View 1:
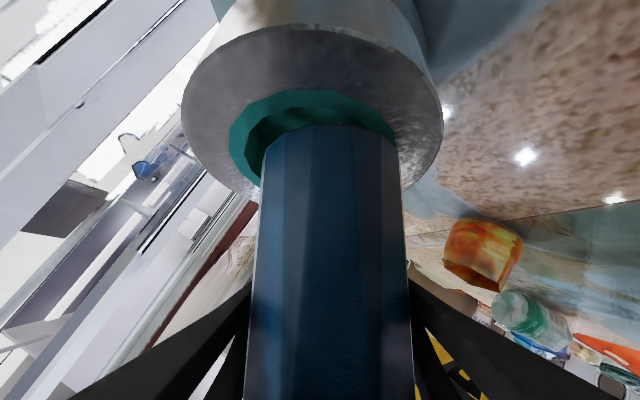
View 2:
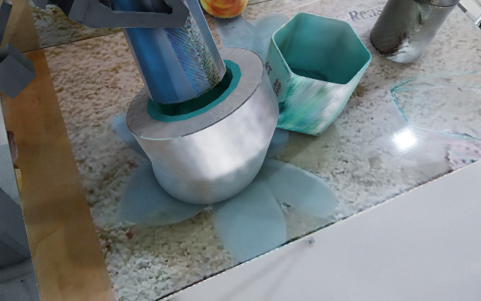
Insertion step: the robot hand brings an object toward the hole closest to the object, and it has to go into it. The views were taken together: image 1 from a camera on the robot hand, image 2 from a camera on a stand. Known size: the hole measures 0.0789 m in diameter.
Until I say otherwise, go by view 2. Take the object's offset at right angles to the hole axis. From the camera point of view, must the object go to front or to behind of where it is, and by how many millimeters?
To front, 10.4 mm
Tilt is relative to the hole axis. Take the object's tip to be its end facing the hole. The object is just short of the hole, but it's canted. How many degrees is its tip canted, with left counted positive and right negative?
+3.9°
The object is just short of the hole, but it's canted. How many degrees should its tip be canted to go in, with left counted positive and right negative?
-3.9°
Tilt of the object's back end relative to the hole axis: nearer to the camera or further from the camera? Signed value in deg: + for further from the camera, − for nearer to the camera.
0.9
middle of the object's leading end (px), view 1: (330, 170)
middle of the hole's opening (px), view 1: (312, 164)
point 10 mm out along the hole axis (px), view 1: (312, 177)
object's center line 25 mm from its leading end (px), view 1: (329, 209)
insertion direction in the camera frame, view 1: [0.03, -0.87, 0.49]
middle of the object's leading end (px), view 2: (187, 80)
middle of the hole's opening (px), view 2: (193, 88)
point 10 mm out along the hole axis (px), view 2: (188, 79)
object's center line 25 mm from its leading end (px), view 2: (177, 57)
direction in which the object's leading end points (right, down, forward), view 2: [0.27, 0.74, 0.61]
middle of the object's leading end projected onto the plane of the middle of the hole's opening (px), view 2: (189, 84)
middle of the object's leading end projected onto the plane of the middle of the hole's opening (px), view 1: (330, 165)
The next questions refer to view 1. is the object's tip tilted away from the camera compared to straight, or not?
no
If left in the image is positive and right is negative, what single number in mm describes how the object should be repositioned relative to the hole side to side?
+10.6 mm
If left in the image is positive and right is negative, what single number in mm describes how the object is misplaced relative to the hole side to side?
-10.6 mm
